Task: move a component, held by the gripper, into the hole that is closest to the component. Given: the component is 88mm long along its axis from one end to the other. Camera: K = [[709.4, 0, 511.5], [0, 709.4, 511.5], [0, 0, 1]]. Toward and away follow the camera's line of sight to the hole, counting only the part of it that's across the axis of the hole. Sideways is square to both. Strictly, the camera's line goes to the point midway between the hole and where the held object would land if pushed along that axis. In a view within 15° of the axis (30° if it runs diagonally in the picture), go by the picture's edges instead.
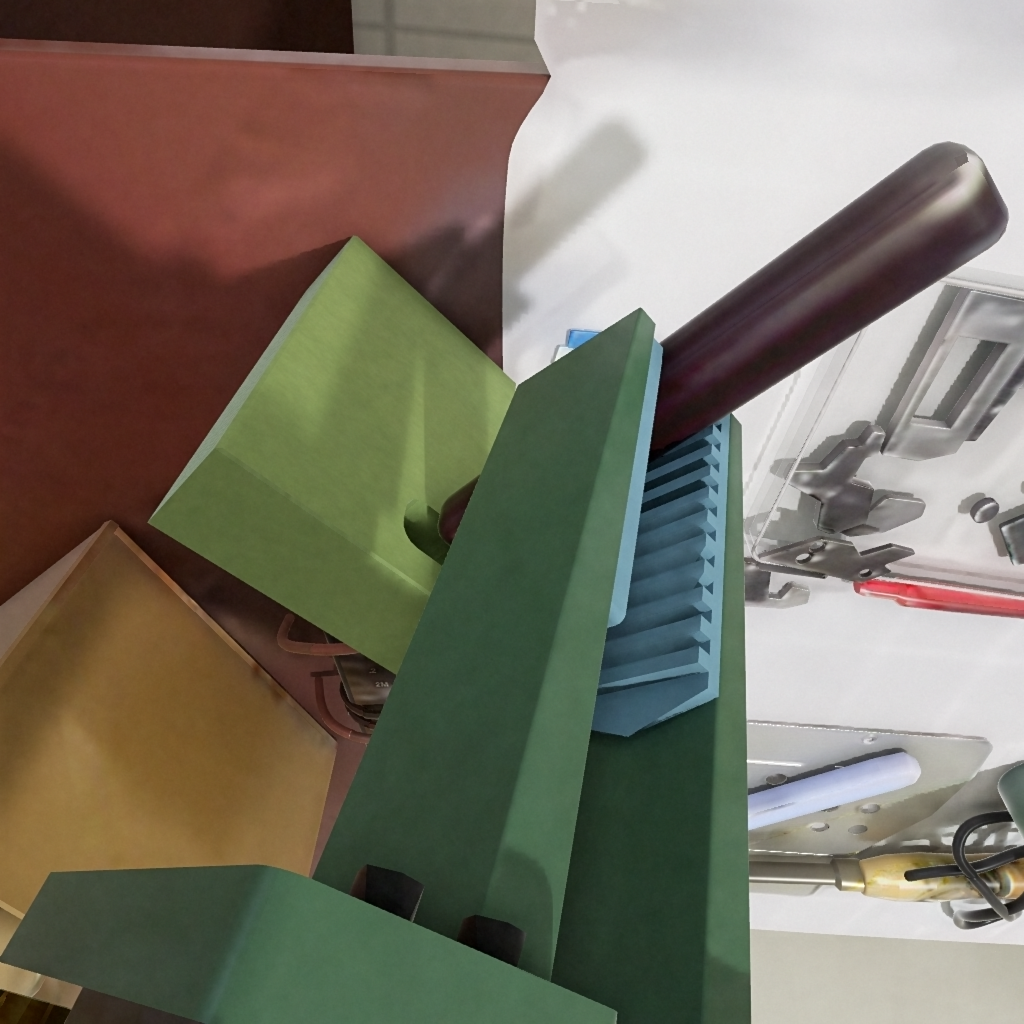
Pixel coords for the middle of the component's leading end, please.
(457, 539)

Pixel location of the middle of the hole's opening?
(436, 536)

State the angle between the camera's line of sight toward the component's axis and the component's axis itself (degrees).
56°

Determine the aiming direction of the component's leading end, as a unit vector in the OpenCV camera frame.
[-0.73, 0.49, 0.48]

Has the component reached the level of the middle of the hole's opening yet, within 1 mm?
Yes

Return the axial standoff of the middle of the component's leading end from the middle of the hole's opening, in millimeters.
0.6 mm

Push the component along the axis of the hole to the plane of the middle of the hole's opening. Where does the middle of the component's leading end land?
(455, 541)

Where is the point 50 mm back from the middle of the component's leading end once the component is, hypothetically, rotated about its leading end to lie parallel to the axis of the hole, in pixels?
(696, 357)

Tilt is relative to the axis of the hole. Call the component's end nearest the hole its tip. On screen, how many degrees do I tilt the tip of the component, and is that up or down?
2°, down

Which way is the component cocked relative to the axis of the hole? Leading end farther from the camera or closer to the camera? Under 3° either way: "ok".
ok

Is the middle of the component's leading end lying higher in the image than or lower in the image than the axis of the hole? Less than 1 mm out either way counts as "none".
Lower

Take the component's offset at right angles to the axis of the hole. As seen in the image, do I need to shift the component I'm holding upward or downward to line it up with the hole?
upward

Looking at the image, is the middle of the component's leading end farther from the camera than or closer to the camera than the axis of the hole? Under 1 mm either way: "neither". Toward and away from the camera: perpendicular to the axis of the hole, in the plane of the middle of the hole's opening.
Farther

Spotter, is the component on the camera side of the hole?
No
